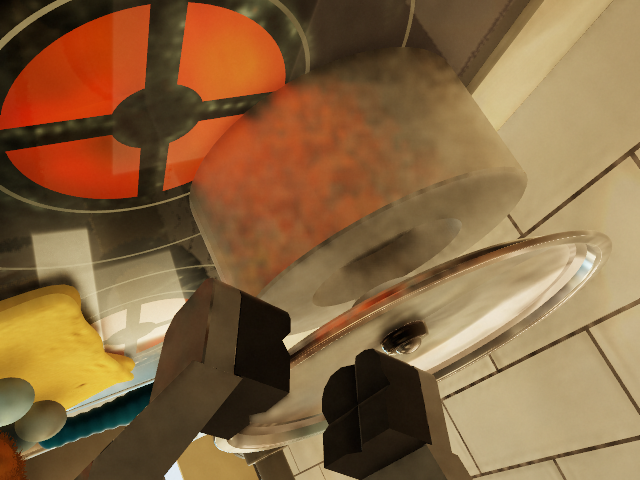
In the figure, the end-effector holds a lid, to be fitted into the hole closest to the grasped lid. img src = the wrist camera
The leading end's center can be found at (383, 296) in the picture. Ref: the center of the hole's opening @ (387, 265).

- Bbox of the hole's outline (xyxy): [312, 218, 461, 306]
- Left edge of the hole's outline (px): (314, 304)
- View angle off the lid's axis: 72°
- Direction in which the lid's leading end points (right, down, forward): [-0.40, -0.80, 0.44]
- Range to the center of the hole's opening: 13.7 cm
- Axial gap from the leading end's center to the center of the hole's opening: 6.8 mm
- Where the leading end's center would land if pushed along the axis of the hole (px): (369, 272)
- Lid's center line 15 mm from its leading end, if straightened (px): (413, 352)
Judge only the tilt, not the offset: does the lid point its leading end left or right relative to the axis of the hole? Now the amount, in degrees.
0°
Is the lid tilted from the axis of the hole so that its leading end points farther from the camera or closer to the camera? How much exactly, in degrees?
Farther, 7°
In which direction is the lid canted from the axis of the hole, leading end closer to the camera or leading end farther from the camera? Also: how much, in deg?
Farther, 7°
